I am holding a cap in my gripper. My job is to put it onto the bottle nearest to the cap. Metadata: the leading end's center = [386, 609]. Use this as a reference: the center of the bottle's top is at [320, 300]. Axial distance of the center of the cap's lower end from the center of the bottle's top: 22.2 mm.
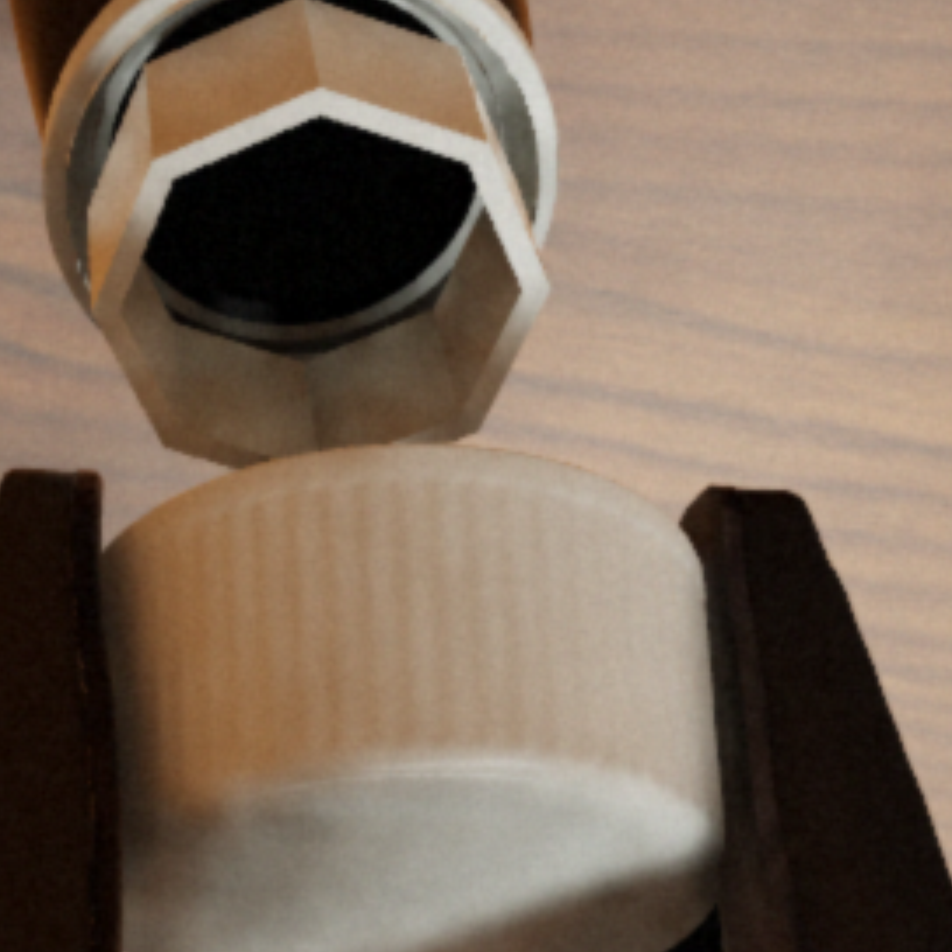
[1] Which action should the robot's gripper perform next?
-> Swing the cap's tail end 5.8 degrees right and 25.1 degrees towards the camera, pivoting on its leading end. Shift the cap 0.5 mm left and 5.0 mm towards the camera. Then push it straight on.
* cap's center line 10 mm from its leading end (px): [398, 797]
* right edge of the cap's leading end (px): [703, 581]
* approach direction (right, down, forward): [-0.01, -0.57, 0.82]
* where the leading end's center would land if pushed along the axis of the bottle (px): [344, 378]
